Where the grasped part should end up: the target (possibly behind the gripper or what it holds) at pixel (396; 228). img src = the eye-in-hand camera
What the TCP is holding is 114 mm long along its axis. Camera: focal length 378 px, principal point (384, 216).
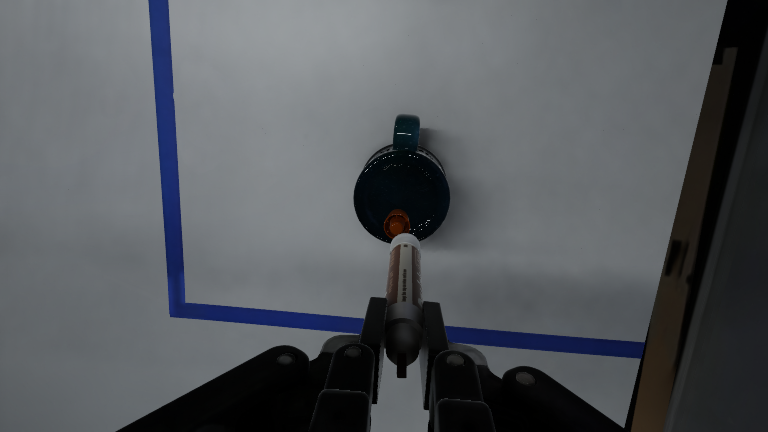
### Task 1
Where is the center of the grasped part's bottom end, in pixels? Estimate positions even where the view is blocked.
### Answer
(405, 246)

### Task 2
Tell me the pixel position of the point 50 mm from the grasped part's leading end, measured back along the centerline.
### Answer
(404, 285)

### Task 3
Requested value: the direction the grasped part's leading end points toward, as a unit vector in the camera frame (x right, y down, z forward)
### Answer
[0.06, -0.29, 0.95]

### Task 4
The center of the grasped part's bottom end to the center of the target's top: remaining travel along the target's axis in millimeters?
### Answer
Unclear from this far: probably 11 to 38 mm. A closer look would settle it.

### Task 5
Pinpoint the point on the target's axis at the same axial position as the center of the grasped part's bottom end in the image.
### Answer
(395, 238)

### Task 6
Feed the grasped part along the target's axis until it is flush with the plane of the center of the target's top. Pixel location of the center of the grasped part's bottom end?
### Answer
(405, 236)

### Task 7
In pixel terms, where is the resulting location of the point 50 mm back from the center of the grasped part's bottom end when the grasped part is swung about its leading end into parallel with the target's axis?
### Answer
(404, 278)

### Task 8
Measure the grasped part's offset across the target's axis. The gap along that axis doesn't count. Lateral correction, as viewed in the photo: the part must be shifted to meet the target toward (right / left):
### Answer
Left

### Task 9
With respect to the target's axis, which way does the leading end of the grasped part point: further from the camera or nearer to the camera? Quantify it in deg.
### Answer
Nearer, 4°

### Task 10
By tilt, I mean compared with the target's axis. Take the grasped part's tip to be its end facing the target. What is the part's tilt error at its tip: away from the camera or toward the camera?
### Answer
The tip is off by 4° toward the camera.

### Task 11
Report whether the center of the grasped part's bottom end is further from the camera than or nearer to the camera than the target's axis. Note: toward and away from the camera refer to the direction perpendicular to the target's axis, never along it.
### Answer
Further

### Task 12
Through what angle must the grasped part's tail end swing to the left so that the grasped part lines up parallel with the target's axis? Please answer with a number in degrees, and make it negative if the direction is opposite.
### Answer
0
